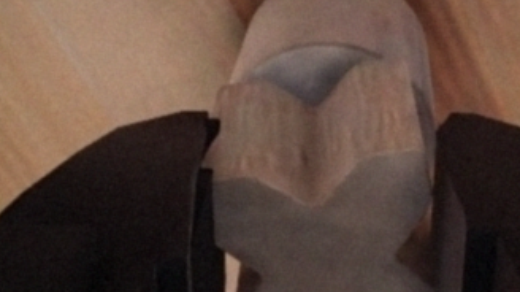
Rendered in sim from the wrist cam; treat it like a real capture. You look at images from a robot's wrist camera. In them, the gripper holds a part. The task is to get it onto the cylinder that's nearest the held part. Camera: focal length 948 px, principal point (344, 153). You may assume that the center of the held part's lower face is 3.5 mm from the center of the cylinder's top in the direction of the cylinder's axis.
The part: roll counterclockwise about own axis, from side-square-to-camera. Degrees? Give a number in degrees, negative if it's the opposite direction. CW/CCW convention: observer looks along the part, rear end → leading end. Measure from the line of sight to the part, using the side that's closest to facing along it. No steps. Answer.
9

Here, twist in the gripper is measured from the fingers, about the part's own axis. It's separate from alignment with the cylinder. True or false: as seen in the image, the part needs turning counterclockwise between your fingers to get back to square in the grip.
False

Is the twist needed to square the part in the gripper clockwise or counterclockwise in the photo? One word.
clockwise

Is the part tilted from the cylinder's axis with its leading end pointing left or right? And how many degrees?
left, 3 deg

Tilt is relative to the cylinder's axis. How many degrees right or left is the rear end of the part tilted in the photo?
3° right.
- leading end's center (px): (326, 159)
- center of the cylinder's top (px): (326, 145)
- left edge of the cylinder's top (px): (215, 133)
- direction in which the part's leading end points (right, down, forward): [-0.02, -0.47, 0.88]
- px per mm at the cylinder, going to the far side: 6.7
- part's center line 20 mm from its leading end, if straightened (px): (317, 247)
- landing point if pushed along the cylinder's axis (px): (327, 146)
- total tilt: 3 deg
